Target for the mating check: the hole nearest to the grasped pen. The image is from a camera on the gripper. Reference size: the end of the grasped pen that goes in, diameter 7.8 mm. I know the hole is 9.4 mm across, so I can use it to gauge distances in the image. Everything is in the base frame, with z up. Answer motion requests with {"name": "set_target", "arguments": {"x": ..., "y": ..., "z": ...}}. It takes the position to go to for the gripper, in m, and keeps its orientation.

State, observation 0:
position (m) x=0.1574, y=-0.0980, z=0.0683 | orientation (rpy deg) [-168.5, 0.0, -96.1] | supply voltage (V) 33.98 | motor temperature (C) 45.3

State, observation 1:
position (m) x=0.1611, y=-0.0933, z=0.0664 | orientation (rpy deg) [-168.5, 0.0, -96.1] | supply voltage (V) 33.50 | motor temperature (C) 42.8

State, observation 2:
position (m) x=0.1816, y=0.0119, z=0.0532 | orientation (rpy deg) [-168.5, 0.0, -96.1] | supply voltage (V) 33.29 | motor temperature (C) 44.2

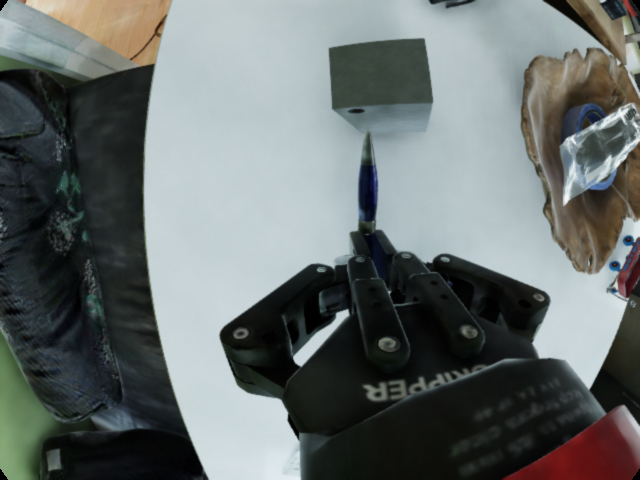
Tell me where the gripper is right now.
x=0.1816, y=0.0119, z=0.0532

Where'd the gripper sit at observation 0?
x=0.1574, y=-0.0980, z=0.0683

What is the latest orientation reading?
[-168.5, 0.0, -96.1]
